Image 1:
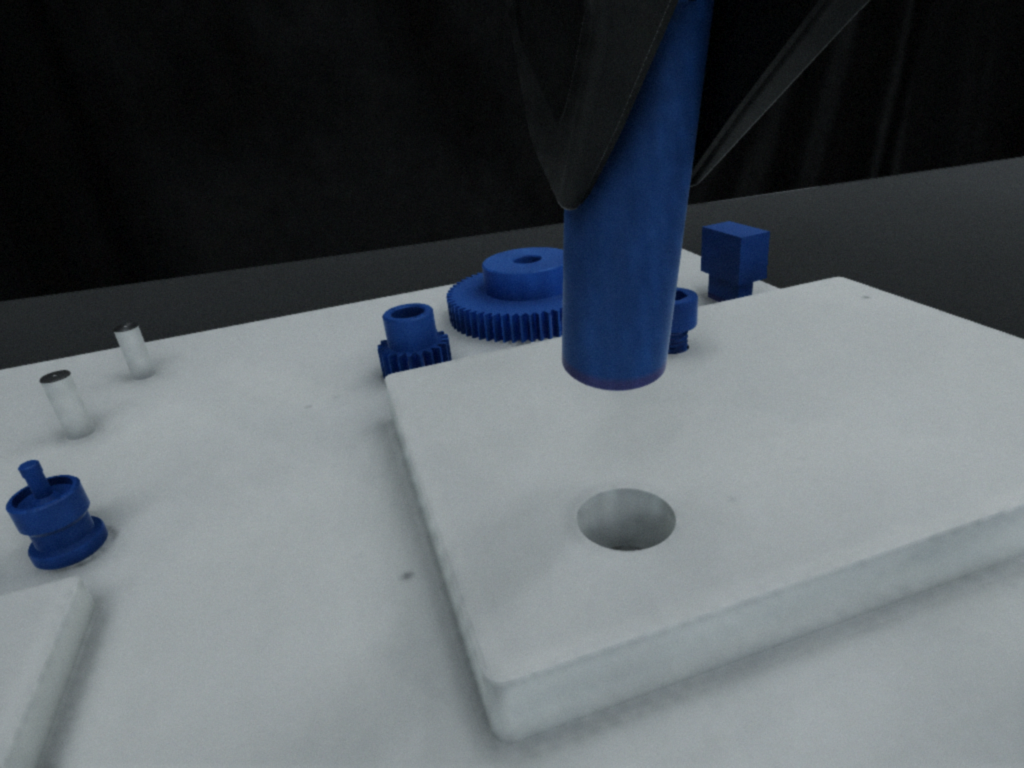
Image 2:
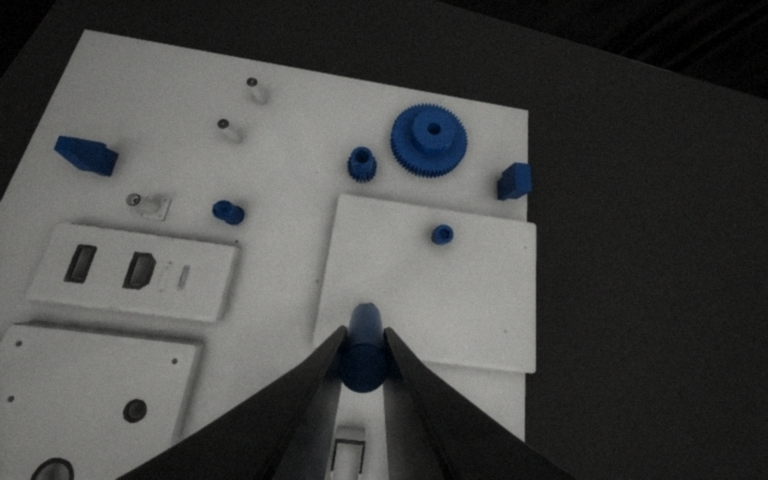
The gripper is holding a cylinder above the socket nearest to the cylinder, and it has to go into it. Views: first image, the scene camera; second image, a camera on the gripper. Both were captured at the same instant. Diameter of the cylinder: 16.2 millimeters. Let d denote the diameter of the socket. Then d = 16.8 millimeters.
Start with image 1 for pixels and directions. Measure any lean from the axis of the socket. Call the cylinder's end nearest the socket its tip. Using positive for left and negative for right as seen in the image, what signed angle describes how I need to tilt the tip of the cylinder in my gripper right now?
-5°

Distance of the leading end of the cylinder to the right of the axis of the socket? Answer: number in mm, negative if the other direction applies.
-1.3

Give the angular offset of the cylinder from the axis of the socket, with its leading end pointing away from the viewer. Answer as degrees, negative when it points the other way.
9

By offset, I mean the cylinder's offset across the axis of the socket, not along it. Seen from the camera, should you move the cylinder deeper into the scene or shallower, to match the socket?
Shallower

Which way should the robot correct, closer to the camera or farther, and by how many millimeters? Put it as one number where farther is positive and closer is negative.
-1.7 mm
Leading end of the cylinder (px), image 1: (613, 362)
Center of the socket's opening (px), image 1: (625, 517)
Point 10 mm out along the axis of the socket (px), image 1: (624, 469)
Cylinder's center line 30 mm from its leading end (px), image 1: (626, 170)
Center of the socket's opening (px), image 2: (366, 314)
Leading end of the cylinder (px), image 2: (366, 317)
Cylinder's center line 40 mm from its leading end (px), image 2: (364, 353)
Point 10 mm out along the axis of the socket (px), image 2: (366, 317)
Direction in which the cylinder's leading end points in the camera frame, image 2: [-0.06, 0.01, 1.00]
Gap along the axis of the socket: 29.0 mm
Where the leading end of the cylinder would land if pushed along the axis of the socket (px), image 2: (365, 311)
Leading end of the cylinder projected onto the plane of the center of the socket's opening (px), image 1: (618, 510)

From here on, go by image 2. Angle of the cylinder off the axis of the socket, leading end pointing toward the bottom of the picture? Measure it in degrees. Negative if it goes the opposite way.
-10

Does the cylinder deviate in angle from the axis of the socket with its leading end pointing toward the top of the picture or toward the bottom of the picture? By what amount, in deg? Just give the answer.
Up, 10°

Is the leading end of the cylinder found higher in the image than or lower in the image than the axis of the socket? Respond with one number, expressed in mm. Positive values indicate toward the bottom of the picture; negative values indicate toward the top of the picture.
-2.1

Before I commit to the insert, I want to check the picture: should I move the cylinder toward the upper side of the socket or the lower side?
Move it toward the lower side in the picture.
